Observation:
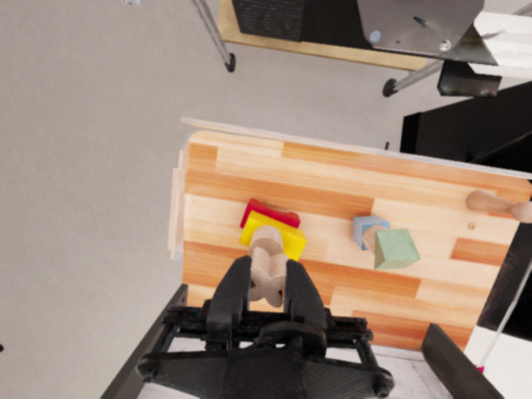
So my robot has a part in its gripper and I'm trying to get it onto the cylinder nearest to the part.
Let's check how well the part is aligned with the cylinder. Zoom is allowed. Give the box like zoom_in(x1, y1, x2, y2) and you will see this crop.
zoom_in(210, 220, 310, 320)
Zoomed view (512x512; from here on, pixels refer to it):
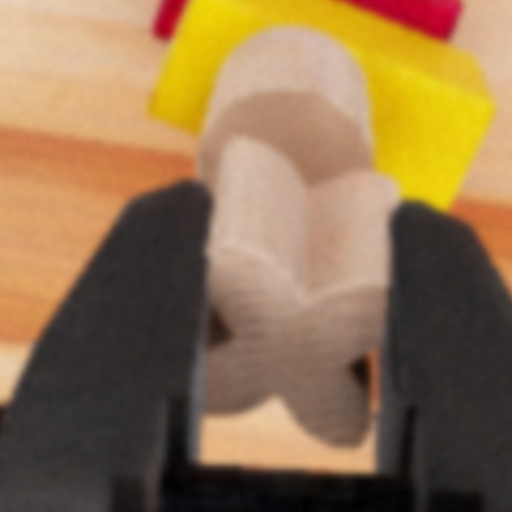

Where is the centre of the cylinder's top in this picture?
(285, 170)

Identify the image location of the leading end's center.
(295, 231)

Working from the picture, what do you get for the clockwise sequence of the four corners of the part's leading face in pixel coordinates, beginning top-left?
(227, 133), (404, 173), (358, 324), (190, 287)

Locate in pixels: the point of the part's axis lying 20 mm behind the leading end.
(290, 325)

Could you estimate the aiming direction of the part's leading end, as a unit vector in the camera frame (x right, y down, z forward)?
[0.03, -0.29, 0.96]

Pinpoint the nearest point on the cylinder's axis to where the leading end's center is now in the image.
(280, 233)

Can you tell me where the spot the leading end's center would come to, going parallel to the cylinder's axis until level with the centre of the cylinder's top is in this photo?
(298, 168)

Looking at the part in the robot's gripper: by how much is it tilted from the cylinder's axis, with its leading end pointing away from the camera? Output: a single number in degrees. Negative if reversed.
-5.0

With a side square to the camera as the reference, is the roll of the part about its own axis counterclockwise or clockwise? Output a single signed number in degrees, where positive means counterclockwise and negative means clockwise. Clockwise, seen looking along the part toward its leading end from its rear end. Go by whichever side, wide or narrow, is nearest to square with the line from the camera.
-11.1

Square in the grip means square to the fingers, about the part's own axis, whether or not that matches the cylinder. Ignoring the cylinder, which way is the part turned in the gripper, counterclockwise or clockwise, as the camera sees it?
It's turned clockwise in the gripper.

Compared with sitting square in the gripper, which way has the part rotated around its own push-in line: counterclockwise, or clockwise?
It has rotated clockwise, by 10.2 degrees.
